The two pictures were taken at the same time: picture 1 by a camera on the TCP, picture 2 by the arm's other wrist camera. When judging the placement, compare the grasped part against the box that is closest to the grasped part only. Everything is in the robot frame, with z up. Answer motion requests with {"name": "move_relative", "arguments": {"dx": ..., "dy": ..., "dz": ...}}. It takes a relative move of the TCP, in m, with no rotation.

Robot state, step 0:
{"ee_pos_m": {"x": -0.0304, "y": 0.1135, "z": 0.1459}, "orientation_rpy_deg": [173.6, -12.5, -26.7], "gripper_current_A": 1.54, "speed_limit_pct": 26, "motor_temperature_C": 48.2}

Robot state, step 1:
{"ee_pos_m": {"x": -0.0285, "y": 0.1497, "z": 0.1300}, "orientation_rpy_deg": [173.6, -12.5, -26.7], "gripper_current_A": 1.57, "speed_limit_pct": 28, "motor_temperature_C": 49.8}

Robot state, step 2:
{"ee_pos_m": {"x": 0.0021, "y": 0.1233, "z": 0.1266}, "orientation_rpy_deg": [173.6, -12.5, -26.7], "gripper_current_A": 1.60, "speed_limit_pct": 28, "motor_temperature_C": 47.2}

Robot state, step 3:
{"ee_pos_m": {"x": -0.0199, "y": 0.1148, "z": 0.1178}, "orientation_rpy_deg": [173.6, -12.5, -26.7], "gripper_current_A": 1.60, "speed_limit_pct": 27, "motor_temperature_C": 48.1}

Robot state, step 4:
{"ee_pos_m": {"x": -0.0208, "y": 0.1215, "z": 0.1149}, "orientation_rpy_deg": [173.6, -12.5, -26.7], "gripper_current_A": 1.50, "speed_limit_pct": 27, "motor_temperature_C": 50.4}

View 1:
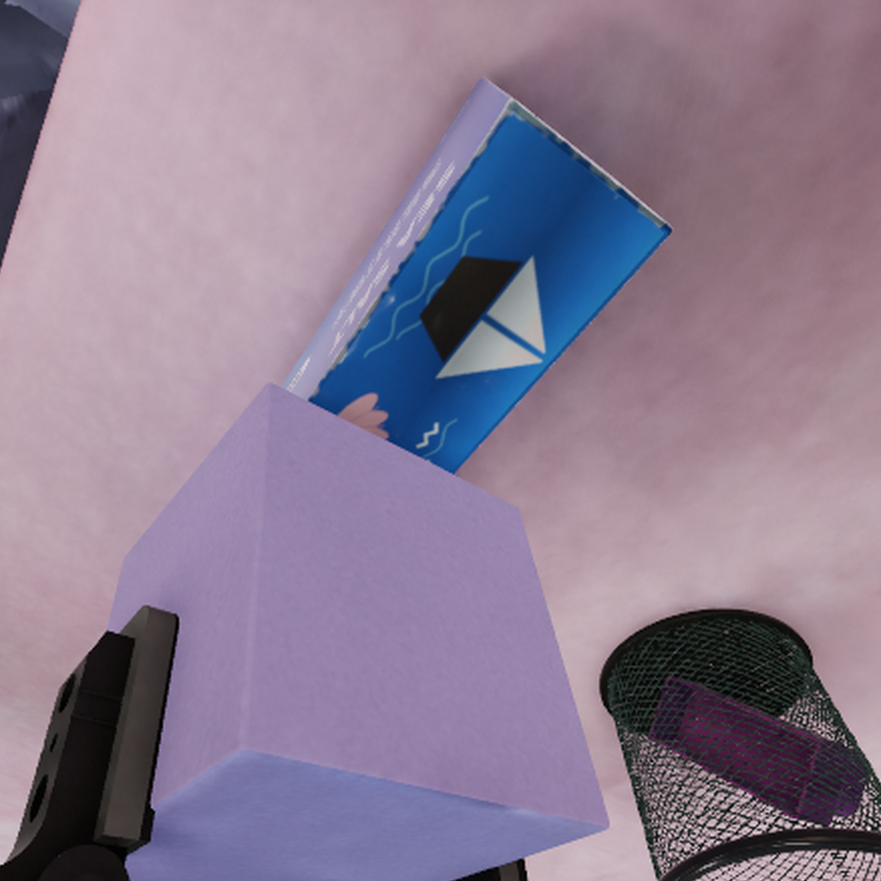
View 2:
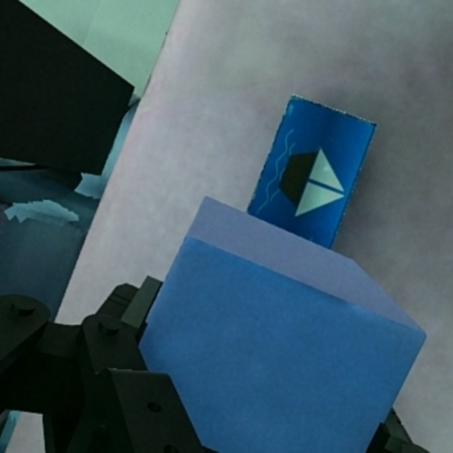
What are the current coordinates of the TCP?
{"x": -0.0208, "y": 0.1215, "z": 0.1149}
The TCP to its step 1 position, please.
{"name": "move_relative", "arguments": {"dx": -0.0077, "dy": 0.0282, "dz": 0.0151}}
